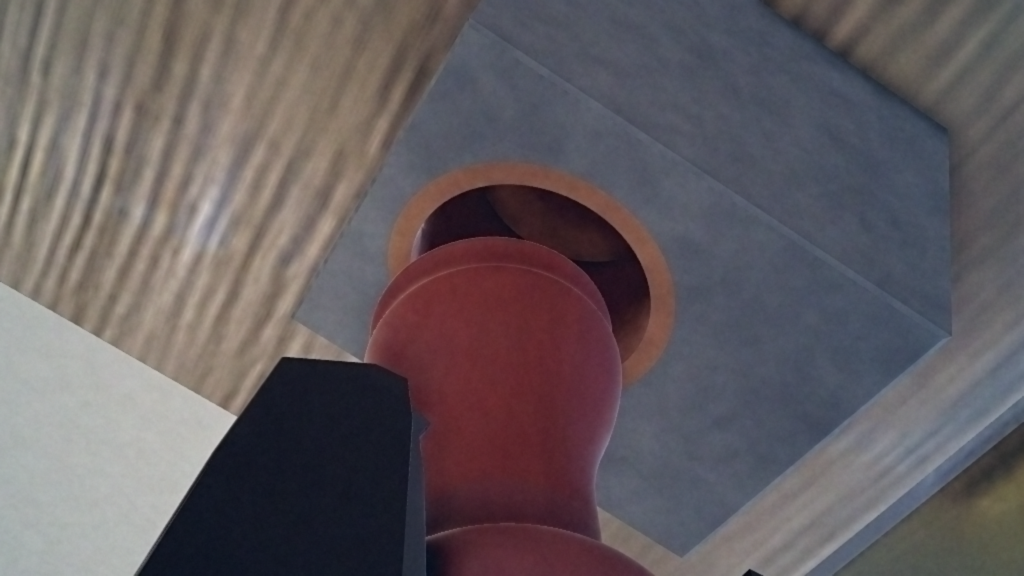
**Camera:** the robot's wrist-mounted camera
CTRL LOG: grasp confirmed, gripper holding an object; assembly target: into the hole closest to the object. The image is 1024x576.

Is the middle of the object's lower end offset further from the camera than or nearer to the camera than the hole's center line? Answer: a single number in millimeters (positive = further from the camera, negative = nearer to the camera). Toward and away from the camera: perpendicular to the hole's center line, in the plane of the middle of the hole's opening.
-3
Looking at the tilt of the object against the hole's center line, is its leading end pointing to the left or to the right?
left
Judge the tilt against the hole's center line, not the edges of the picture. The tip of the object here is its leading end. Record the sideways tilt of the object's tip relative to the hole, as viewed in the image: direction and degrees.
Left, 14.7°
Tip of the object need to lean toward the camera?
Yes
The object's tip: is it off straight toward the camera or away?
Away, by 11.4°.
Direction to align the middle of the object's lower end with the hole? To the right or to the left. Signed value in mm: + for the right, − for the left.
2
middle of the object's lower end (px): (491, 337)
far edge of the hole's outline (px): (490, 372)
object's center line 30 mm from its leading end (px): (498, 542)
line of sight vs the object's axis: 34.0°
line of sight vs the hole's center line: 39.8°
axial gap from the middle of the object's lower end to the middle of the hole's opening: 13 mm
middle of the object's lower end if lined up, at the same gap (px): (495, 365)
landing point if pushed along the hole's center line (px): (524, 264)
